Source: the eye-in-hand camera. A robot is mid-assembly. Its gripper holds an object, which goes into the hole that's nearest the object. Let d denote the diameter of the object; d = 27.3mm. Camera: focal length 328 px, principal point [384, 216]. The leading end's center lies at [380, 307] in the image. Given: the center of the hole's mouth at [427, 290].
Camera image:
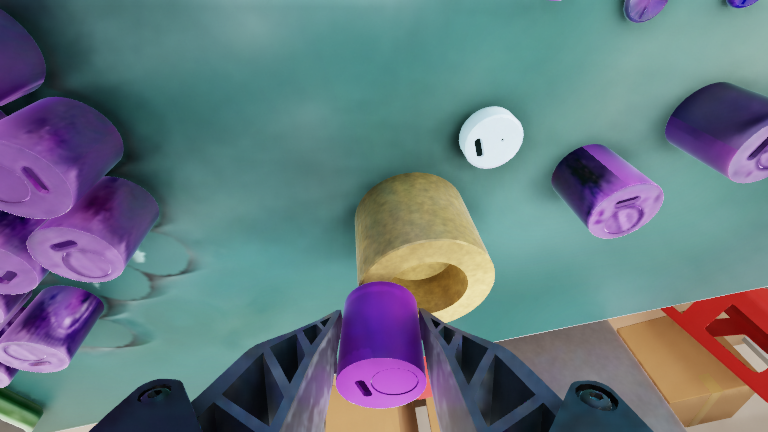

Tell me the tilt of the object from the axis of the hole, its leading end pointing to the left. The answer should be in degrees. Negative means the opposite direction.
-4

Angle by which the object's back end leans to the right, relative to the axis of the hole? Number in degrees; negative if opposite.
-4

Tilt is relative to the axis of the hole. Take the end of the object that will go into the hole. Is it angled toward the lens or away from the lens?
Away from the lens

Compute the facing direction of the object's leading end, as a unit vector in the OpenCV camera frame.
[-0.02, -0.55, 0.84]

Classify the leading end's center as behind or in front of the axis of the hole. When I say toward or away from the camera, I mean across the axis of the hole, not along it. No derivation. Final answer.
behind

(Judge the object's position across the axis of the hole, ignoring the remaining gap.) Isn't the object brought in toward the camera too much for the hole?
No

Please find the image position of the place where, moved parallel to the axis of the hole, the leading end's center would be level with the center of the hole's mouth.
[379, 300]

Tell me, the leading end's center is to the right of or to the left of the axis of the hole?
left

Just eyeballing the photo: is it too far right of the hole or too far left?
It's too far left.

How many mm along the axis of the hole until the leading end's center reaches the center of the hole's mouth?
2.8 mm

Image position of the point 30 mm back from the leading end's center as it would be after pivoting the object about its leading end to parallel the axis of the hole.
[389, 390]
